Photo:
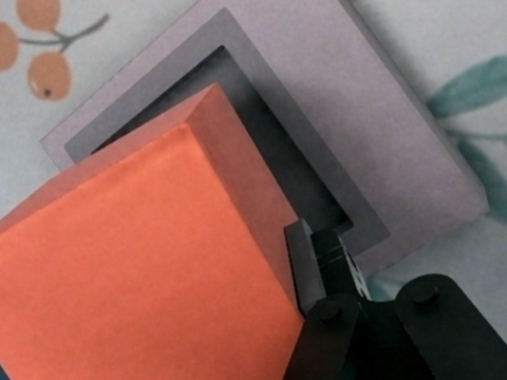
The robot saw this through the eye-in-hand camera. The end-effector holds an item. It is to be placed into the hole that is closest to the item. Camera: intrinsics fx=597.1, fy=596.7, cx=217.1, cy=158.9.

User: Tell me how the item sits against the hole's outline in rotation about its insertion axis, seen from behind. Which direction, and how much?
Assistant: Clockwise, 7.6 degrees
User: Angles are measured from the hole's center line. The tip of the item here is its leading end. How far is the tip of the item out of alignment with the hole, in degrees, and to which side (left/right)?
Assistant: 14.3 degrees, left
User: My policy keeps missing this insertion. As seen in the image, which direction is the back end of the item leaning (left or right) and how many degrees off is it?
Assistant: Right, 14.3 degrees
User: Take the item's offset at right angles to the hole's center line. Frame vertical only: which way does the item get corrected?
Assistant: Toward the top
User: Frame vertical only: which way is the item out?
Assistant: Toward the bottom
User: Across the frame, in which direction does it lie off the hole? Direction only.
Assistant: left
